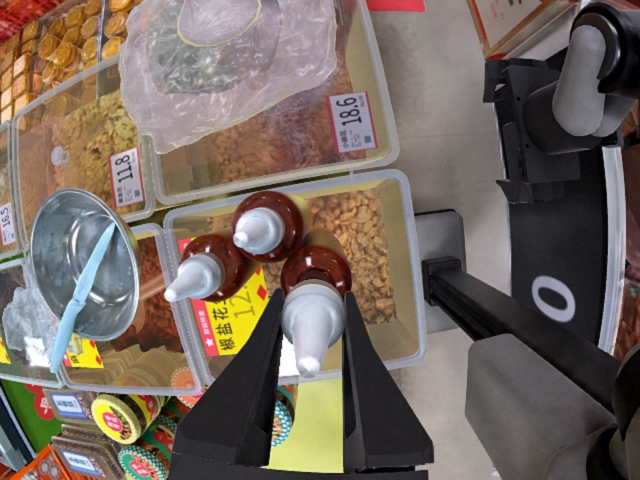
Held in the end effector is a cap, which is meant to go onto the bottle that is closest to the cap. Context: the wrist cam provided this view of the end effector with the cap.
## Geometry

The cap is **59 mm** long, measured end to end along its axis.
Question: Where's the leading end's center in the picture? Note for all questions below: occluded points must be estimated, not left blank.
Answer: (313, 307)
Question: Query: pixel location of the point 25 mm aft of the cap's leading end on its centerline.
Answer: (312, 328)
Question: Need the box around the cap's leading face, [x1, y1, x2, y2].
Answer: [284, 278, 343, 334]
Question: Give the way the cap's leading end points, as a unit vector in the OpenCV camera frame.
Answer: [0.01, -0.13, 0.99]
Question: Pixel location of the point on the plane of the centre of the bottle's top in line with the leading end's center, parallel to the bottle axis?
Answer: (316, 286)
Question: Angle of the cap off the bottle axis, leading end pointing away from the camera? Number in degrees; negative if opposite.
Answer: -1
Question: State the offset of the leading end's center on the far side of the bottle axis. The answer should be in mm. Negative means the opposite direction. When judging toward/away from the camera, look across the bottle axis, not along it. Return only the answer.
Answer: -5.3
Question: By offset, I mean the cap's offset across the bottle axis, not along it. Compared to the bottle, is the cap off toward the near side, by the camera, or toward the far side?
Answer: Toward the near side, 5.3 mm.
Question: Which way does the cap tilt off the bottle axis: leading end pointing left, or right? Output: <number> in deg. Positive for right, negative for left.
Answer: -1
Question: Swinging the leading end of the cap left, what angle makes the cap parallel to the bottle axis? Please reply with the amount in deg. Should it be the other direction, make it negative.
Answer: -1
